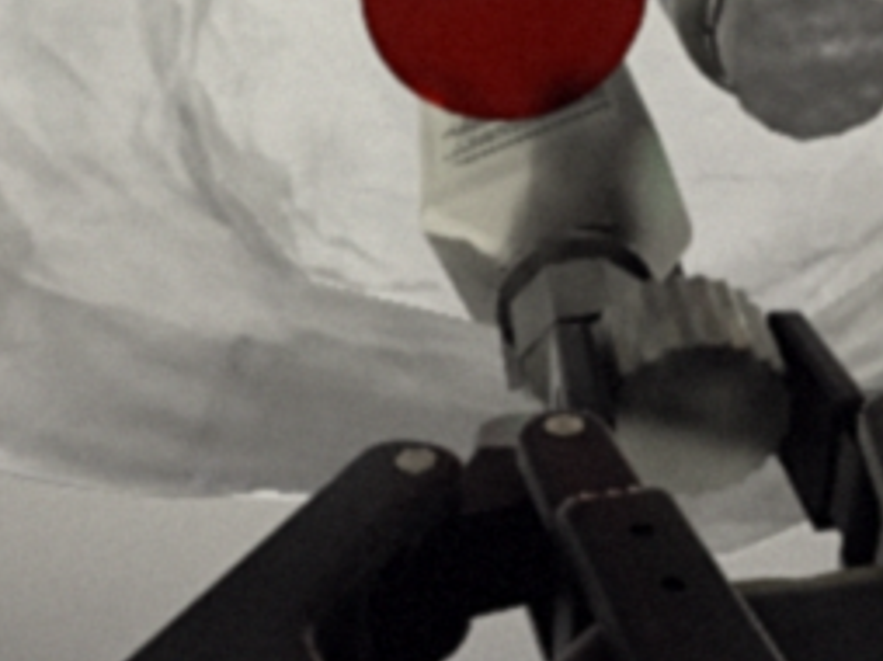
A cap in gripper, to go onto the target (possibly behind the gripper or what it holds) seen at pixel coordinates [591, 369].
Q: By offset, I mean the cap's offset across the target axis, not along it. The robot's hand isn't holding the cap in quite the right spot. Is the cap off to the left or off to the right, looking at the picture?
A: It's off to the right.
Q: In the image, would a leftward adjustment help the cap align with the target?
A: Yes
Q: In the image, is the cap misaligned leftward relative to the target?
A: No
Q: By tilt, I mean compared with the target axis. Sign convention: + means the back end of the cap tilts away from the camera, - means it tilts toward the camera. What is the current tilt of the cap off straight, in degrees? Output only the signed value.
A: -6
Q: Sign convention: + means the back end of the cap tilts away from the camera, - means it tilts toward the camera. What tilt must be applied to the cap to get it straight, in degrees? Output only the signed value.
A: +6
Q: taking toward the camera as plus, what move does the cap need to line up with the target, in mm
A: -6 mm
